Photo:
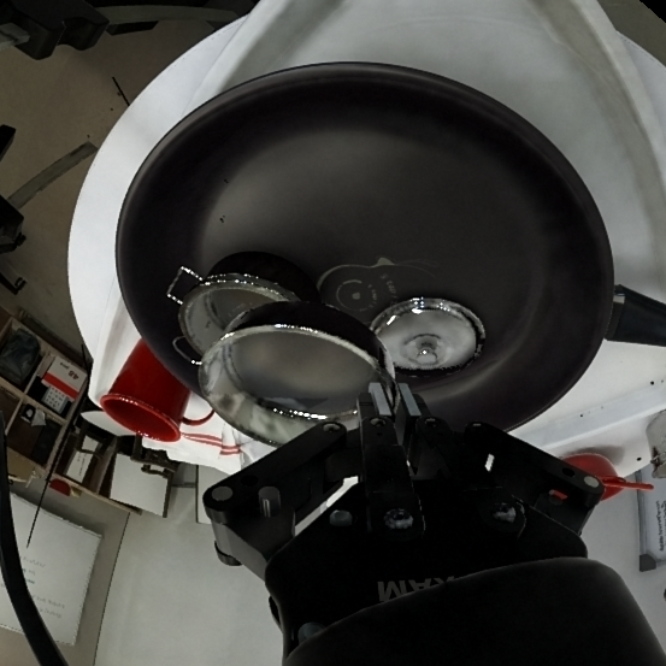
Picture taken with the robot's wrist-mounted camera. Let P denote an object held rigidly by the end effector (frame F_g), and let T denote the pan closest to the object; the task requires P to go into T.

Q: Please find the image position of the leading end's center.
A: x=305, y=367

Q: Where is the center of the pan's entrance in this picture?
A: x=351, y=350

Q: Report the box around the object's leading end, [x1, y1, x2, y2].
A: [225, 298, 389, 415]

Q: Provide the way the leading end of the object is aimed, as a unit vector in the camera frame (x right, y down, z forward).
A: [0.14, -0.77, 0.63]

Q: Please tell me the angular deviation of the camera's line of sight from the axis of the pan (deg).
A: 51°

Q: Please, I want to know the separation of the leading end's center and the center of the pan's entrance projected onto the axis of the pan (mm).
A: 29.9 mm

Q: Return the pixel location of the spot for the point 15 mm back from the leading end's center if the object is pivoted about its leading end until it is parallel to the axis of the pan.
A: x=299, y=391

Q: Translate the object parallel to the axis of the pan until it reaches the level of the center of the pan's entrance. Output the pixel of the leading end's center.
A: x=315, y=325

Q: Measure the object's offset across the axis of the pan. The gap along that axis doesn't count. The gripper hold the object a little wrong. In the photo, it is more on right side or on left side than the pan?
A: Left side

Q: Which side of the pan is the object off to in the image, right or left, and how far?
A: Left, 23.7 mm

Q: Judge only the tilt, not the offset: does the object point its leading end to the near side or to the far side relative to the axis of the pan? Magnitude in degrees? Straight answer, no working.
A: far side, 6°

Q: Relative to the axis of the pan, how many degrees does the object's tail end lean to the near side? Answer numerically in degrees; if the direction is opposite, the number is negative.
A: 6

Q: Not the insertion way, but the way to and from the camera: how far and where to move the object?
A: 16.5 mm farther from the camera

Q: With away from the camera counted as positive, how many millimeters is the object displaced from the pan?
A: -16.5 mm

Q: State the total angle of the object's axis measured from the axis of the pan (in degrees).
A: 6°
